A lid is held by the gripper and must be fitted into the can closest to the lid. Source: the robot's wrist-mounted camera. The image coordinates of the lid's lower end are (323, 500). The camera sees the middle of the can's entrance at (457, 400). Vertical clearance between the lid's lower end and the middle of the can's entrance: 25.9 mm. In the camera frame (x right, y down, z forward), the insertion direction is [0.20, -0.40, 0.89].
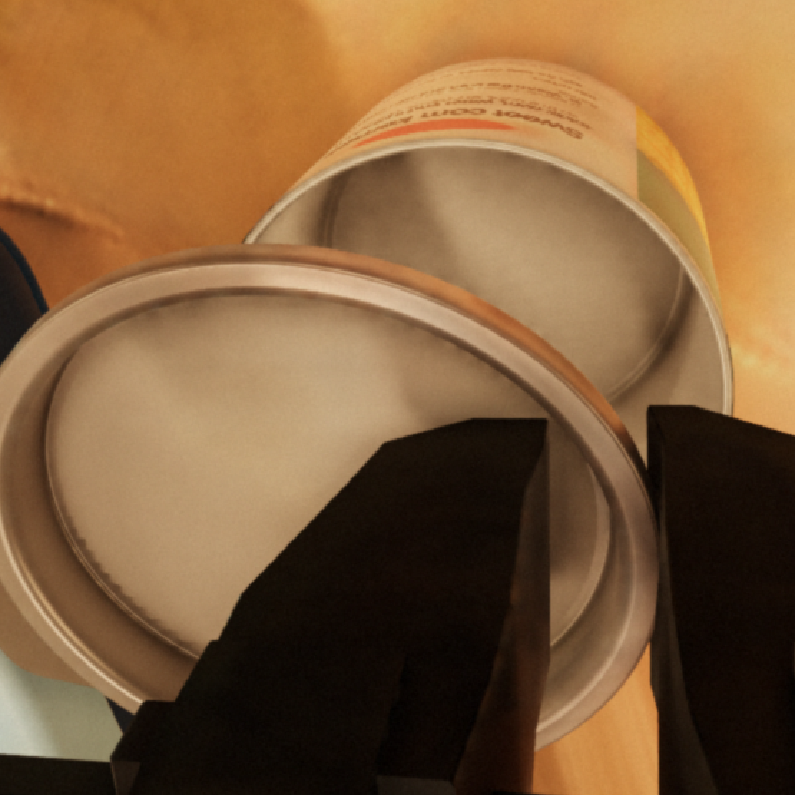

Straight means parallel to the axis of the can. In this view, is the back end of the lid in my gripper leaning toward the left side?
No

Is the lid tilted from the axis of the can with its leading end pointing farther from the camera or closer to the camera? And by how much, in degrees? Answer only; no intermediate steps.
10.2° closer

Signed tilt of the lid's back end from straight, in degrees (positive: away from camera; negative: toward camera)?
+10.2°

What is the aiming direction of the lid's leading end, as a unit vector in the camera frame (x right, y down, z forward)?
[0.18, -0.57, 0.80]

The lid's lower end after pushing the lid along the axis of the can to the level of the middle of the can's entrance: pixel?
(376, 389)
